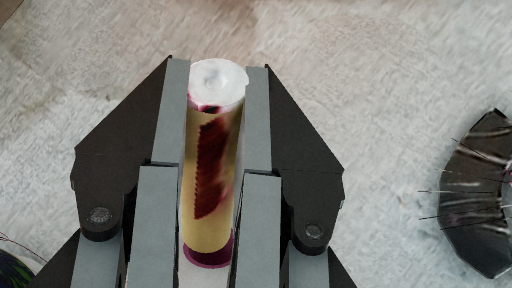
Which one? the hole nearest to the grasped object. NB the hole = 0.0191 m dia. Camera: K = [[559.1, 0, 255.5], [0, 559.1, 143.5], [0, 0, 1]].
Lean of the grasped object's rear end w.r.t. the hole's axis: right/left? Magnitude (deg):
4 deg right
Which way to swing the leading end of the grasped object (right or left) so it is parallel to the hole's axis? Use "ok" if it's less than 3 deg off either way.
Right
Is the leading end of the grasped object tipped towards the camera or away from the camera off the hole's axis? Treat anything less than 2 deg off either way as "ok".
Away
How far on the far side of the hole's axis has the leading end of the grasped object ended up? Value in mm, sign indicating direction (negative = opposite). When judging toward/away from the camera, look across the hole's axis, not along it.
-1.5
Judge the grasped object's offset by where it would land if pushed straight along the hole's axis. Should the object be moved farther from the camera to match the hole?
Yes
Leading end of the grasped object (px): (205, 231)
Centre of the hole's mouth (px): (214, 246)
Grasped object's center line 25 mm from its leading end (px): (208, 189)
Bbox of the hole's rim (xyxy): [187, 228, 240, 265]
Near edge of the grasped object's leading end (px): (206, 253)
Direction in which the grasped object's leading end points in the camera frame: [-0.10, 0.66, 0.75]
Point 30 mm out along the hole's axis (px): (210, 178)
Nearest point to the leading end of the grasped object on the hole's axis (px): (213, 228)
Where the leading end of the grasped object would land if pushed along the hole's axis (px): (206, 249)
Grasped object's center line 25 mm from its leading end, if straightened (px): (202, 173)
